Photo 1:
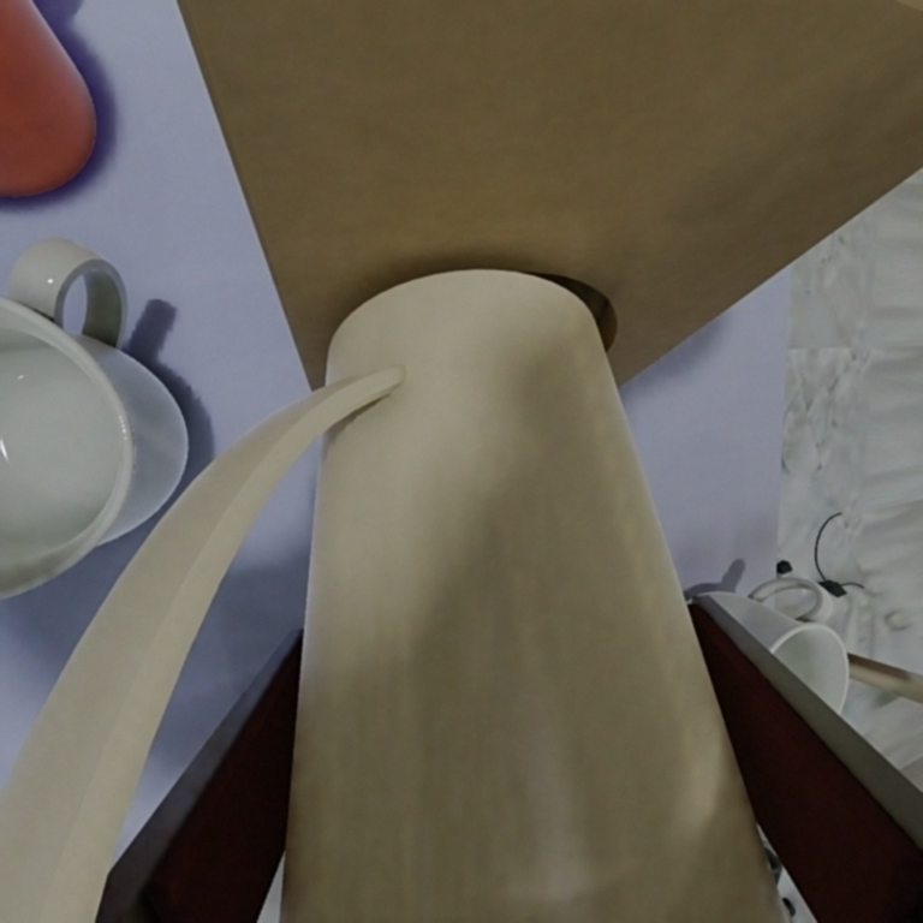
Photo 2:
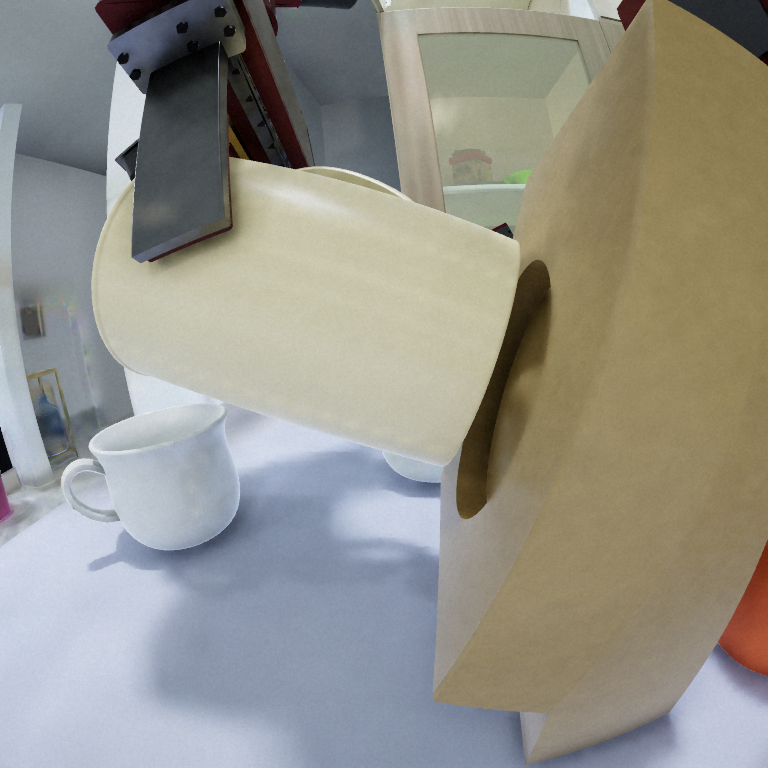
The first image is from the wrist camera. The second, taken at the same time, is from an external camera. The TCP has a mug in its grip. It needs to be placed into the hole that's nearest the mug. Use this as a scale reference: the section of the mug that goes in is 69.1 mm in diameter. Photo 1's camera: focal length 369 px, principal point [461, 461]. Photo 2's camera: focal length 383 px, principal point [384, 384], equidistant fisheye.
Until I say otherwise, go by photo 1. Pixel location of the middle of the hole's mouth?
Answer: [489, 362]
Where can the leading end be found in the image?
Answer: [463, 368]
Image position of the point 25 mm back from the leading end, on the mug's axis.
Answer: [473, 457]
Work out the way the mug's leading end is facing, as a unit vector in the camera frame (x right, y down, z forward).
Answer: [-0.10, -0.95, 0.29]
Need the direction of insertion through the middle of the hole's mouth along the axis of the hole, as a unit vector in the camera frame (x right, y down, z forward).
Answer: [-0.11, -0.96, 0.25]
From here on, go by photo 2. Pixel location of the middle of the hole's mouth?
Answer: [497, 387]
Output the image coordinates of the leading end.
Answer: [479, 353]
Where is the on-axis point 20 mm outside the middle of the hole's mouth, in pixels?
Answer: [425, 366]
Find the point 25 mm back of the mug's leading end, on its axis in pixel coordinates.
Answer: [398, 326]
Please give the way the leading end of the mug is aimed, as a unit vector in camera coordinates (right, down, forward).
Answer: [0.94, 0.32, -0.10]
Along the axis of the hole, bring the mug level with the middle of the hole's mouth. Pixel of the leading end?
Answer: [498, 359]
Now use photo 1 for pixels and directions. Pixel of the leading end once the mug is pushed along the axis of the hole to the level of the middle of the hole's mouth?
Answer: [461, 349]
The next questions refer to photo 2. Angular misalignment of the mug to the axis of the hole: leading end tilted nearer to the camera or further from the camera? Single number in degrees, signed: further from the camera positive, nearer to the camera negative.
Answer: -1
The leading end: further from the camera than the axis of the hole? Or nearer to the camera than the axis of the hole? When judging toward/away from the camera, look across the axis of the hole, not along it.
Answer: Further
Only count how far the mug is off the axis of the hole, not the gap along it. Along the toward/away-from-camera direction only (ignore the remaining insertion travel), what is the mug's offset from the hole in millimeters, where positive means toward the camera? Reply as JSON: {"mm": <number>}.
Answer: {"mm": -9.4}
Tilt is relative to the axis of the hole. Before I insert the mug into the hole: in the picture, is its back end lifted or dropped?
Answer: Lifted
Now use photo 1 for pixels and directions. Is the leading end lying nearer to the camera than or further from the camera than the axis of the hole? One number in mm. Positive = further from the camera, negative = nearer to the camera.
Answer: -9.6
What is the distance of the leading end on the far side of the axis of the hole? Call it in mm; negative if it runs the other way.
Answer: -9.6
